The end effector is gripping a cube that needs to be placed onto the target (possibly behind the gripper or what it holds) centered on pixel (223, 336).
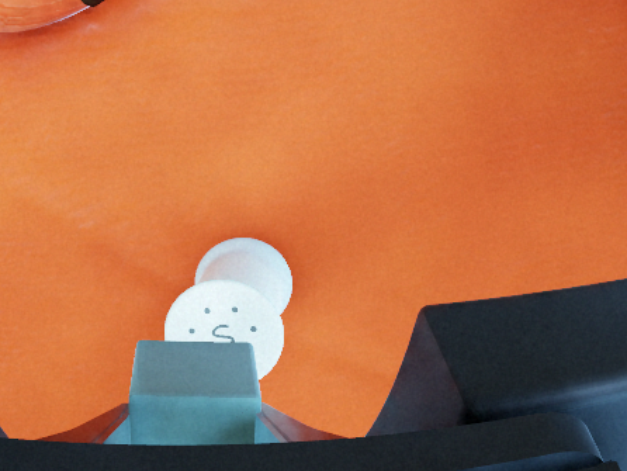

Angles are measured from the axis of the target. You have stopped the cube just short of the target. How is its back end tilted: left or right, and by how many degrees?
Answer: Right, 11°
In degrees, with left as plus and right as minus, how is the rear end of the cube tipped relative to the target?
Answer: -11°
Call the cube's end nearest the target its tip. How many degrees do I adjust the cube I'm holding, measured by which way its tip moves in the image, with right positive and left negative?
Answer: 11°
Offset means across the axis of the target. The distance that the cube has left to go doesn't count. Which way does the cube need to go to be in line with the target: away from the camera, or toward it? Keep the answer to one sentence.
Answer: It needs to go toward the camera.
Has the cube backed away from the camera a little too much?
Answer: Yes
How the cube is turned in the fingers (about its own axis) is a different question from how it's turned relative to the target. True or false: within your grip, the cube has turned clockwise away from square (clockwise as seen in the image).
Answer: True
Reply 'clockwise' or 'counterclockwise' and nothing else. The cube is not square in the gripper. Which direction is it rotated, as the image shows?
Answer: clockwise
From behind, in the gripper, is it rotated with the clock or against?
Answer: with
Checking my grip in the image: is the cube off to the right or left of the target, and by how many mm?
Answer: Left, 2.0 mm
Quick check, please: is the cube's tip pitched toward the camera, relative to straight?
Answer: Yes
